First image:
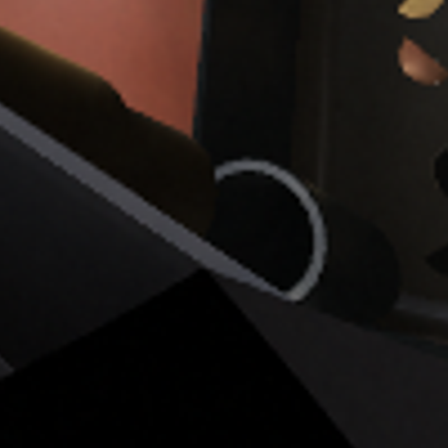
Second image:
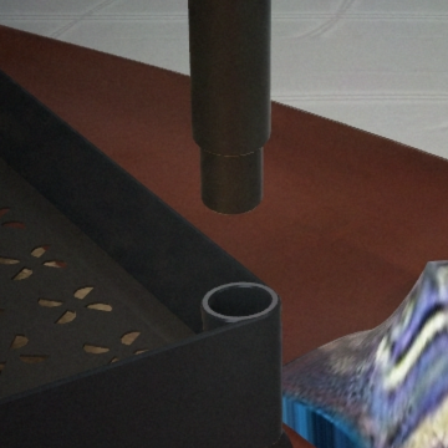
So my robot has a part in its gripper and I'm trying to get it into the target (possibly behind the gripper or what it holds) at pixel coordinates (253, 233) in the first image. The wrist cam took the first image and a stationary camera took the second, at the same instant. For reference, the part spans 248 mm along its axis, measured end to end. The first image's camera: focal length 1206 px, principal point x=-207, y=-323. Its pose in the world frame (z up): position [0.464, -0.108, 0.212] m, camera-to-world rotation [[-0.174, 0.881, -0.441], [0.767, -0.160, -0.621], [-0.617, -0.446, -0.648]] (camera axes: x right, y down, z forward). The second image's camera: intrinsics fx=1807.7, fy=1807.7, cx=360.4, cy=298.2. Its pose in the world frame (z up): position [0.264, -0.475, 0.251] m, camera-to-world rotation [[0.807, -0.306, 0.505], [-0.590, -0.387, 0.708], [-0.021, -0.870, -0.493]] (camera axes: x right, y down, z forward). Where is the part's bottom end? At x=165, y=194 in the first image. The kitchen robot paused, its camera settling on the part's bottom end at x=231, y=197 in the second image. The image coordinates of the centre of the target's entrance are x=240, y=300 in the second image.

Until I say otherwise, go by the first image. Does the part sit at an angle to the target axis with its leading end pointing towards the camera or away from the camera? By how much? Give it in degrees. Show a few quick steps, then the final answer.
Leading end at x=165, y=194
10 mm back along its center line: x=109, y=169
If it were straight, that would be at x=125, y=177
The difference has a component of 18.3 px away from the camera
At about 9.11 px/mm, that's 18.3 / 9.11 = 2.0 mm
Its tail end leans asin(2.0 / 10) = 12° that way, so its leading end points towards the camera
=> 12° towards

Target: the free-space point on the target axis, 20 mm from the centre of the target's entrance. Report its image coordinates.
x=188, y=207

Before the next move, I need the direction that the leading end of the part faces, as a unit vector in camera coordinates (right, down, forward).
[0.74, 0.47, 0.49]

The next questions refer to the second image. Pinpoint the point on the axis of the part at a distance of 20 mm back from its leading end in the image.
x=230, y=122

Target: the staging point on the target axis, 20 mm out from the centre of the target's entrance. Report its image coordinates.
x=235, y=222

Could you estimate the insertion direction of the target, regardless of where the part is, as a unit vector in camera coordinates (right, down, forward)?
[0.02, 0.87, 0.49]

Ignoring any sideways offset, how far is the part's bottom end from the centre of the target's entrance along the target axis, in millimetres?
26.2 mm

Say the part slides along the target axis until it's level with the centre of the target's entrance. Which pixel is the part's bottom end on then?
x=238, y=301

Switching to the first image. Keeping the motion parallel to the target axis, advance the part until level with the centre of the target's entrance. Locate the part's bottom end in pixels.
x=253, y=229
